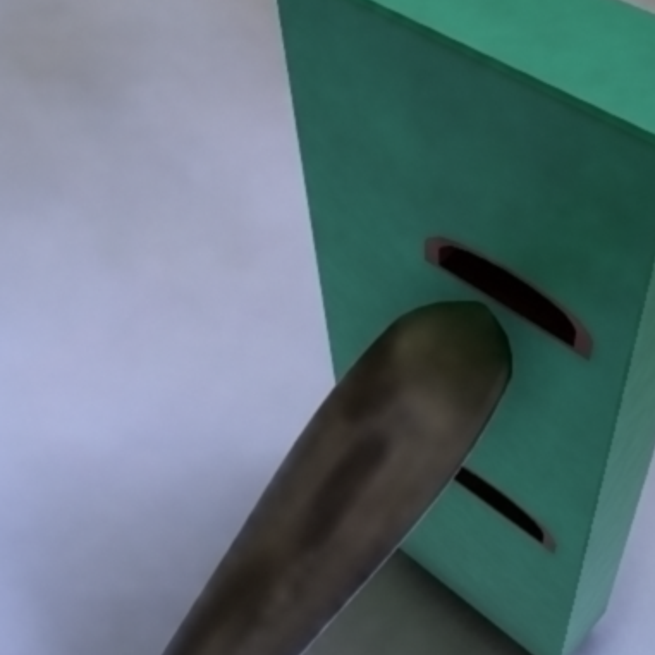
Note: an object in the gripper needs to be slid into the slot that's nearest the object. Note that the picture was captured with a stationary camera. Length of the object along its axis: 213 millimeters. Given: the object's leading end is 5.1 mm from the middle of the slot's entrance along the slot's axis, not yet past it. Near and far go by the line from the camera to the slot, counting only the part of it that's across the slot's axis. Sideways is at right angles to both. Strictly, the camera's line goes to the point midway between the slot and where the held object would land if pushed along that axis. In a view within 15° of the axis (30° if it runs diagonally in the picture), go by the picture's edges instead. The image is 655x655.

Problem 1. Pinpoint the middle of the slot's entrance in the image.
(504, 287)

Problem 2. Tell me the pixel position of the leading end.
(480, 305)

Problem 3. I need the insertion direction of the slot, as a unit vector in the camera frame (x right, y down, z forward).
[0.67, -0.60, 0.44]

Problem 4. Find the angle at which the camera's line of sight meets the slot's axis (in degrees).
57°

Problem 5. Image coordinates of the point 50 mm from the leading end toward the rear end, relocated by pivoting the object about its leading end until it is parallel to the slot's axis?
(216, 548)

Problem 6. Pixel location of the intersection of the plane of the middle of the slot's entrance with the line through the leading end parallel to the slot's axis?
(502, 285)

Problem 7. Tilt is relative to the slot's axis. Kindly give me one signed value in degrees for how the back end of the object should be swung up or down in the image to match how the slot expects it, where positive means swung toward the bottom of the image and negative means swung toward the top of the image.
-10°

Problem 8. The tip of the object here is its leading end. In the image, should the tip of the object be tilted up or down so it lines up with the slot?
down
